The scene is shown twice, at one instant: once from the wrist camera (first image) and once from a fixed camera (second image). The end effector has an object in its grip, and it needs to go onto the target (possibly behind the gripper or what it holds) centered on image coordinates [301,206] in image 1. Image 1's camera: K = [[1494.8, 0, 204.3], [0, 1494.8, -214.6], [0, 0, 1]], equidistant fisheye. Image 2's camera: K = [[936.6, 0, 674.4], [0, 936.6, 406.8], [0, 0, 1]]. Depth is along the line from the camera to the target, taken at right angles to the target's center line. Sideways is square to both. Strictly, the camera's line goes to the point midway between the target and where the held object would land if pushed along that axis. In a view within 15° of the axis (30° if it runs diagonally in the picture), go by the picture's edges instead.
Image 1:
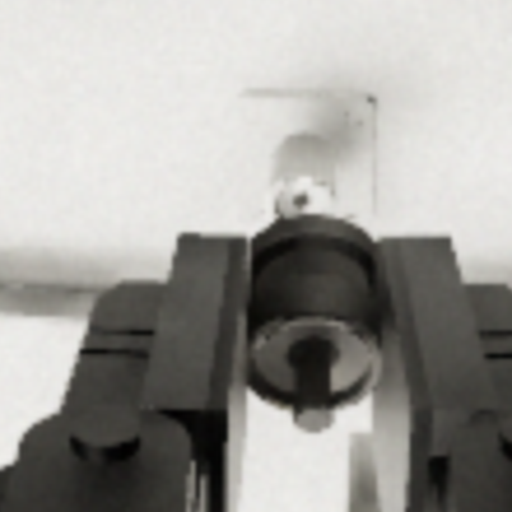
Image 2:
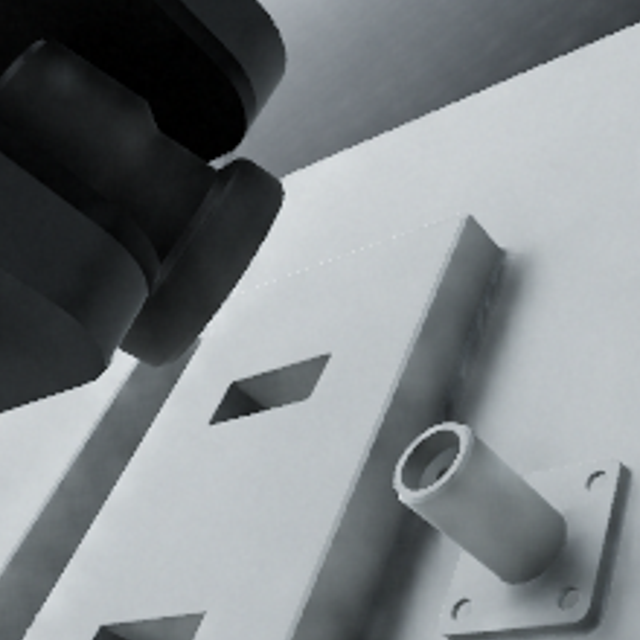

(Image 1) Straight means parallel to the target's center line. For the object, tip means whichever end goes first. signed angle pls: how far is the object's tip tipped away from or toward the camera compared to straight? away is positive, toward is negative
-15.6°
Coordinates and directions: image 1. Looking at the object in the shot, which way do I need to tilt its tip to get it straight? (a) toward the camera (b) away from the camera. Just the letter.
b
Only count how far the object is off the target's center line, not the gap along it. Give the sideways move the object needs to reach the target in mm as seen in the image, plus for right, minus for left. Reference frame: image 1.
-2 mm
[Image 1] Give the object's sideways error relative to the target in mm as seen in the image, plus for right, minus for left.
+2 mm
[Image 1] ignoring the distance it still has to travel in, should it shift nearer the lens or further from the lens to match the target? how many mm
further from the lens, 3 mm
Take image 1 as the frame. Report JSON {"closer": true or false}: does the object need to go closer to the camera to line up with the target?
{"closer": false}
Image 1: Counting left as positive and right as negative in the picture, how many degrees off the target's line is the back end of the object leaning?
-2.5°
